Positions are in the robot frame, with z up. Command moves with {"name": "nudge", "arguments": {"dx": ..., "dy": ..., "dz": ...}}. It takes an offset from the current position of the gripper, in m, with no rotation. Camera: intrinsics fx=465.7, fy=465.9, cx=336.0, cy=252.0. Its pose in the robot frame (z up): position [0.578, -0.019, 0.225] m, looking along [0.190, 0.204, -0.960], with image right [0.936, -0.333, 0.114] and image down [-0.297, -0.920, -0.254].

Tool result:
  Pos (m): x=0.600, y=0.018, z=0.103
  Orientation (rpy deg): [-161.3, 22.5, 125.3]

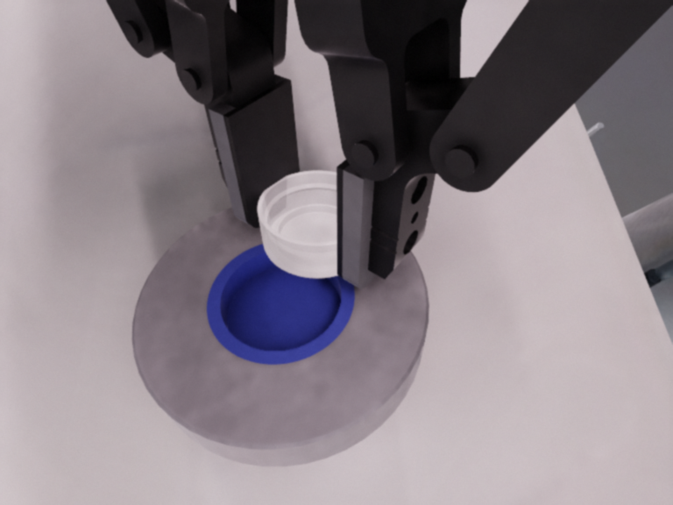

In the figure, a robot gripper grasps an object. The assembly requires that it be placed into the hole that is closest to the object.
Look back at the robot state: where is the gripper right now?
x=0.600, y=0.018, z=0.103
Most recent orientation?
[-161.3, 22.5, 125.3]
